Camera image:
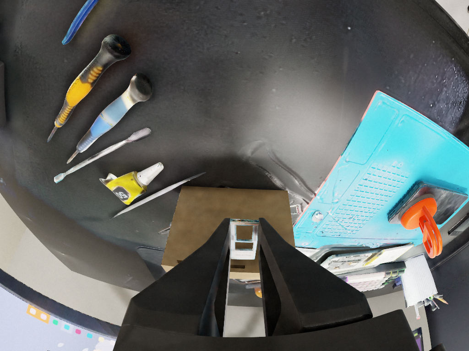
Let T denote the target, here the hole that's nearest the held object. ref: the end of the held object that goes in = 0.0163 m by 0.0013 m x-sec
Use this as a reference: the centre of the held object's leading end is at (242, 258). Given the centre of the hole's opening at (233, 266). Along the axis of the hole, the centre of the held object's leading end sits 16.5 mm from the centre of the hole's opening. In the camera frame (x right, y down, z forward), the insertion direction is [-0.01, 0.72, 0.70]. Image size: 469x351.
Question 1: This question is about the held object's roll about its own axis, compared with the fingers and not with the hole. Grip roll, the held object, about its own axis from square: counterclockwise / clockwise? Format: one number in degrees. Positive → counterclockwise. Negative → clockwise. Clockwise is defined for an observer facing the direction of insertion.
-1
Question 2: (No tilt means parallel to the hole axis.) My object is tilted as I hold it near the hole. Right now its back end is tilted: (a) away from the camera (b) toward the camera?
a
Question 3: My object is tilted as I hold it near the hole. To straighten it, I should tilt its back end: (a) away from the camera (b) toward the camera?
b
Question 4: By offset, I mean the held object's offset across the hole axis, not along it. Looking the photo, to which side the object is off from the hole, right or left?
Right
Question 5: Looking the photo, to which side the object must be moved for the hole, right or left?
Left
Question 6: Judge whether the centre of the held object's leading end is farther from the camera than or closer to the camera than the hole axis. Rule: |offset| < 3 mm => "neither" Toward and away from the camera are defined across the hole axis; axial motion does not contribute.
neither
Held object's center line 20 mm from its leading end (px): (244, 240)
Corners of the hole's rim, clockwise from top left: (221, 264), (245, 265), (245, 268), (220, 267)
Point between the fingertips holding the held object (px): (244, 226)
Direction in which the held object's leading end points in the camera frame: [-0.02, 0.82, 0.57]
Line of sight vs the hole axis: 22°
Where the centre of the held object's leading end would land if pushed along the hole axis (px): (241, 267)
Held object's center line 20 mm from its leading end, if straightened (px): (243, 245)
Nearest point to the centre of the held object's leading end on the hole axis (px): (233, 257)
